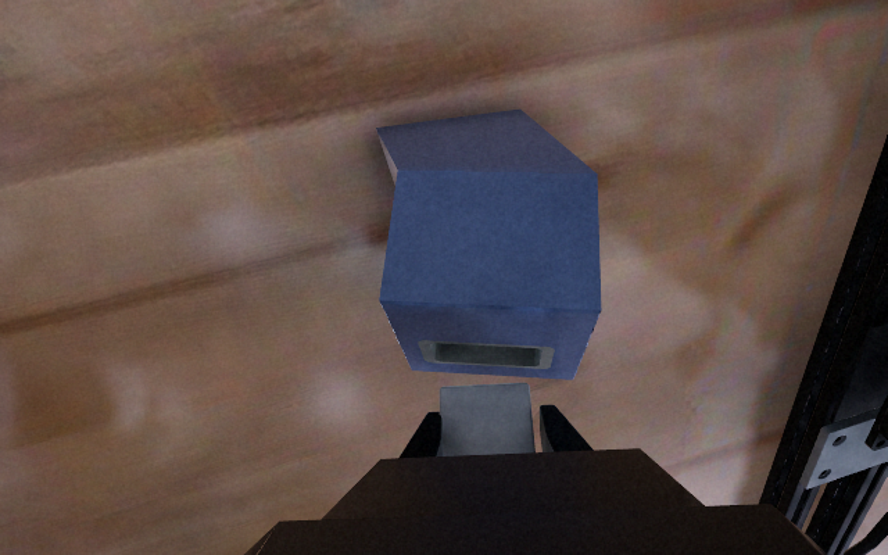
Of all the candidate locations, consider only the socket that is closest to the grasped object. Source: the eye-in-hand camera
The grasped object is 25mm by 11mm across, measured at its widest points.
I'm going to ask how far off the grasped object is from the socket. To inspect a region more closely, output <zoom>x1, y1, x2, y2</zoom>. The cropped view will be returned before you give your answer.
<zoom>380, 270, 590, 480</zoom>
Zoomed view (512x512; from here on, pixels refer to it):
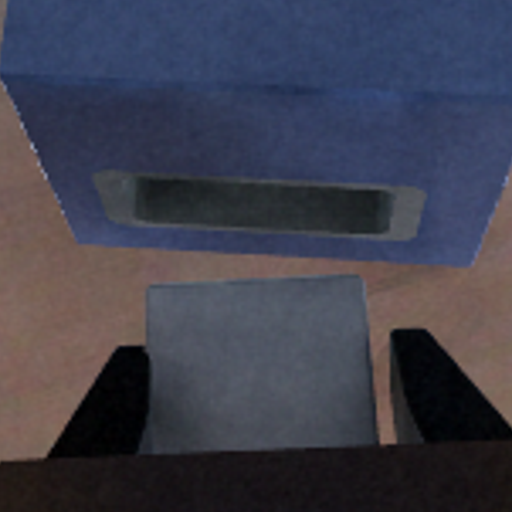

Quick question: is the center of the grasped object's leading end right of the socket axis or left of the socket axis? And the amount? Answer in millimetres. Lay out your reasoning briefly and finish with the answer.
Leading end at [254, 287], socket at [258, 207]
Gap along the axis ≈ 8.1 mm
Pushed straight in, it lands at [257, 220]
Its miss has a component of 0.1 px left
Scale that way ≈ 8.57 px/mm
Offset = 0.1 / 8.57 = 0.0 mm
Final answer: 0.0 mm

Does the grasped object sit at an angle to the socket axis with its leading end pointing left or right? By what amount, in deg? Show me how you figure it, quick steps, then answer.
Leading end at [254, 287]
10 mm back along its center line: [259, 374]
If it were straight, that would be at [249, 374]
The difference has a component of 10.2 px right
At about 8.85 px/mm, that's 10.2 / 8.85 = 1.2 mm
Its rear end leans asin(1.2 / 10) = 7° that way, so its leading end points left
Final answer: left, 7°

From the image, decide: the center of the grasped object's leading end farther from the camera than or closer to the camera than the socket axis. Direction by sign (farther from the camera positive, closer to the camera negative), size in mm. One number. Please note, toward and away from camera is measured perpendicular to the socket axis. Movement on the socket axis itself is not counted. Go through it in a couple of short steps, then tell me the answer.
Leading end at [254, 287], socket at [258, 207]
Gap along the axis ≈ 8.1 mm
Pushed straight in, it lands at [257, 220]
Its miss has a component of 13.5 px farther from the camera
Scale that way ≈ 2.63 px/mm
Offset = 13.5 / 2.63 = 5.1 mm
Final answer: 5.1

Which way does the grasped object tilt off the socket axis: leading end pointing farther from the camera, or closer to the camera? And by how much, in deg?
closer, 1°
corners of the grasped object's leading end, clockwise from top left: [142, 281], [364, 270], [360, 293], [151, 303]
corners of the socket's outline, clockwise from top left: [120, 176], [396, 190], [387, 235], [135, 221]
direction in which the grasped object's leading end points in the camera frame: [-0.03, -0.91, 0.41]
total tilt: 7°
